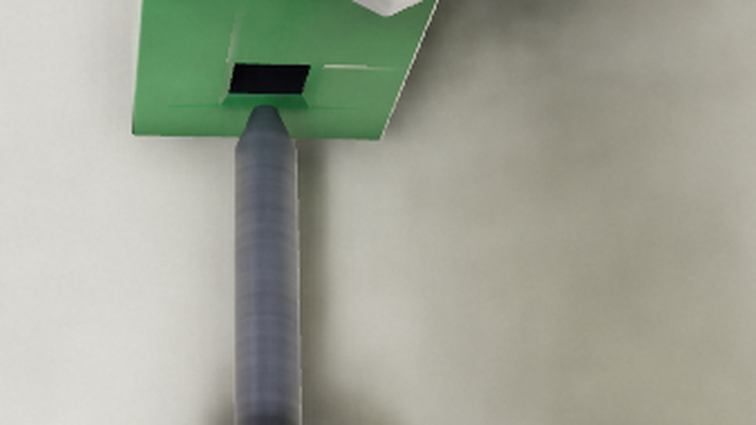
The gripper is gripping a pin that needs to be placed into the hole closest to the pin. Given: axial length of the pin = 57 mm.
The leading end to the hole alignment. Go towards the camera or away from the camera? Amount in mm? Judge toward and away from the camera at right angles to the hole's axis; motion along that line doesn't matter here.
away, 2.5 mm
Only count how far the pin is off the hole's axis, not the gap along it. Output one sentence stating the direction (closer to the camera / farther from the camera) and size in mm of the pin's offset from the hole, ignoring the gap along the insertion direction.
The pin is 2.5 mm closer to the camera.
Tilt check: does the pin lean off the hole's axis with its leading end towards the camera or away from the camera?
away
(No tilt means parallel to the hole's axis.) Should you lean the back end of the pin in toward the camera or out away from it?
away
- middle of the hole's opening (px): (269,83)
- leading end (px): (264,108)
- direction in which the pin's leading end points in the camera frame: [0.01, -0.94, 0.34]
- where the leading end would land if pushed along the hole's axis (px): (264,69)
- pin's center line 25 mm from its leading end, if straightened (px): (267,409)
